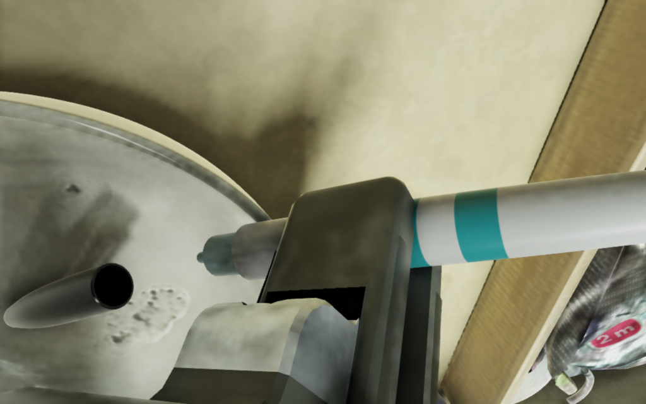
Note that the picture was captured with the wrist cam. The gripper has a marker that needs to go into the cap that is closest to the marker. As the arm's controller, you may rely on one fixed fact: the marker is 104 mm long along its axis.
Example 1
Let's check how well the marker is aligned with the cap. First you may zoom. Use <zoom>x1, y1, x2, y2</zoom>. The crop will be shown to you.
<zoom>80, 150, 330, 400</zoom>
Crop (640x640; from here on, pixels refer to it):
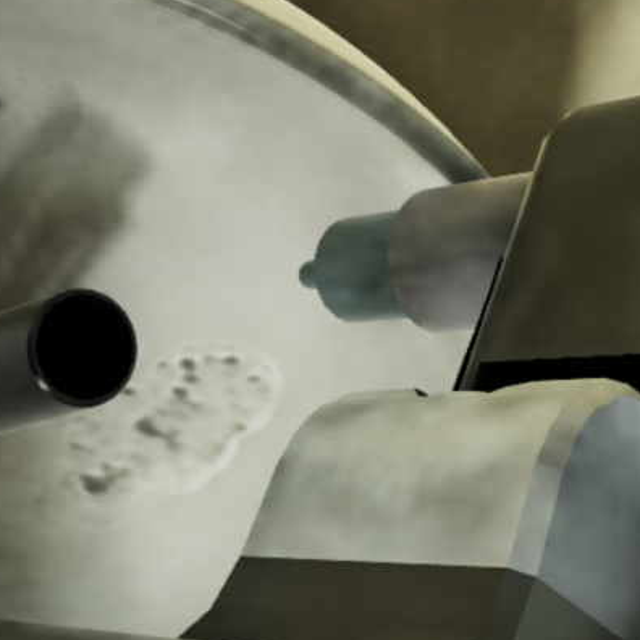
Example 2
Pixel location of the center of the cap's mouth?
(86, 346)
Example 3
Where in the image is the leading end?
(303, 275)
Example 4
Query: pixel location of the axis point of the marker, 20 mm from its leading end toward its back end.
(469, 256)
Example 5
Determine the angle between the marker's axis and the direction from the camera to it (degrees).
42 deg
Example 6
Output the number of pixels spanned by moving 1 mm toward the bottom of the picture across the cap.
9.8
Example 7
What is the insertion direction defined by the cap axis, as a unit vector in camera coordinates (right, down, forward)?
[-0.85, 0.29, 0.45]
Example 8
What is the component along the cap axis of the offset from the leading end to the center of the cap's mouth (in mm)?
28.3 mm
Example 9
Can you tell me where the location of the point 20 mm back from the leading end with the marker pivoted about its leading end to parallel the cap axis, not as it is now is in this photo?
(471, 222)
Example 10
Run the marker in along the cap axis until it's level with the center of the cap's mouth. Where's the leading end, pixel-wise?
(110, 336)
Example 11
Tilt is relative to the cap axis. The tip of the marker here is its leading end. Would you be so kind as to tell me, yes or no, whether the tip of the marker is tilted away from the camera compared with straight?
Yes
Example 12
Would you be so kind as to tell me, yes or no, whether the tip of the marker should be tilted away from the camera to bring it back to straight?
No
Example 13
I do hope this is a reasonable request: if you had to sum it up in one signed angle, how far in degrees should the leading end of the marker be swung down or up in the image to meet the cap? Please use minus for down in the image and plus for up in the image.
-8°
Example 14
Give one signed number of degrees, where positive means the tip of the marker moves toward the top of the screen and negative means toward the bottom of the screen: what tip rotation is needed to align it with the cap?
-8
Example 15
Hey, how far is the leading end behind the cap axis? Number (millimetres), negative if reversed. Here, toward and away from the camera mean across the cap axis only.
3.0
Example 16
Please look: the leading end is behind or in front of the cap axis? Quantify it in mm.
Behind, 3.0 mm
